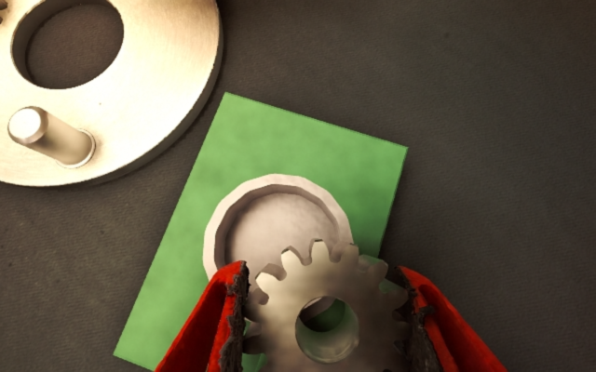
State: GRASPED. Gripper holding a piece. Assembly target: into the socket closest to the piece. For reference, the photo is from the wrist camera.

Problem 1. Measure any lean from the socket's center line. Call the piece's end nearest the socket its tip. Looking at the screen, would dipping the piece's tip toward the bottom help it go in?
Yes
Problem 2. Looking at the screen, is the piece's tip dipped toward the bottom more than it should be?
No
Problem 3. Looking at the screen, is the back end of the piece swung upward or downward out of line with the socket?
downward
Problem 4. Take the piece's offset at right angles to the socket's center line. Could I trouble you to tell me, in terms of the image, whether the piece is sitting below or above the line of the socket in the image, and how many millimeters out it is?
Below, 18.8 mm
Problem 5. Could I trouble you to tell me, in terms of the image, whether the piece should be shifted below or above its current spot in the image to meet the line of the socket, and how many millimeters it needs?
Above, 18.8 mm
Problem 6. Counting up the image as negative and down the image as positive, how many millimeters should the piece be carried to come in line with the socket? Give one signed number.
-18.8 mm
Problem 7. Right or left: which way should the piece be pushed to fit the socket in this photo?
It should be pushed to the left.
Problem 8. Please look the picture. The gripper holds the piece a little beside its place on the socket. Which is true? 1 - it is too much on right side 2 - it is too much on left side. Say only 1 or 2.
1
